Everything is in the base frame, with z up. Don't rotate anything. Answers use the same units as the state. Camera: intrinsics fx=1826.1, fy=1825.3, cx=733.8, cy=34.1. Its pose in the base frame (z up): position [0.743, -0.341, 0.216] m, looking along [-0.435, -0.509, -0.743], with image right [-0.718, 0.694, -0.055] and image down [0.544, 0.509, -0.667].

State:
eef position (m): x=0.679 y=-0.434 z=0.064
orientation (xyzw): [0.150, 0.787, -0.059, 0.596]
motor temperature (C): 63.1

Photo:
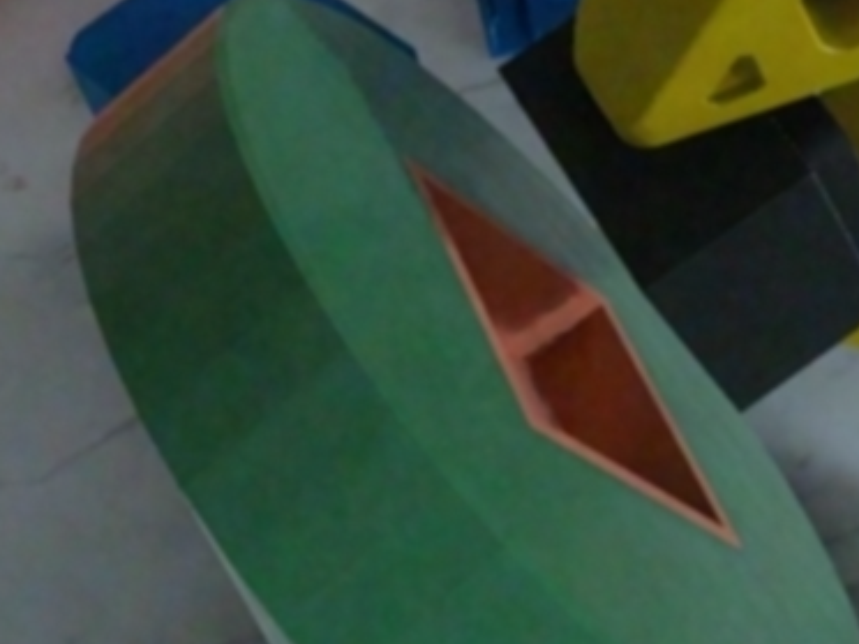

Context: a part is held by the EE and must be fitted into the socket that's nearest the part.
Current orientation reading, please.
[0.150, 0.787, -0.059, 0.596]
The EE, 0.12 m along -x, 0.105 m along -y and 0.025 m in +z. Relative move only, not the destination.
x=-0.120 y=-0.105 z=0.025
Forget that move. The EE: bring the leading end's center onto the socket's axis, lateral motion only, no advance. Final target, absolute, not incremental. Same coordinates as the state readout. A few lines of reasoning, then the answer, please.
Now at x=0.679 y=-0.434 z=0.064
Move by x=0.000 y=0.005 z=-0.002
x: 0.679 + 0.000 = 0.679
y: -0.434 + 0.005 = -0.429
z: 0.064 - 0.002 = 0.062
Answer: x=0.679 y=-0.429 z=0.062
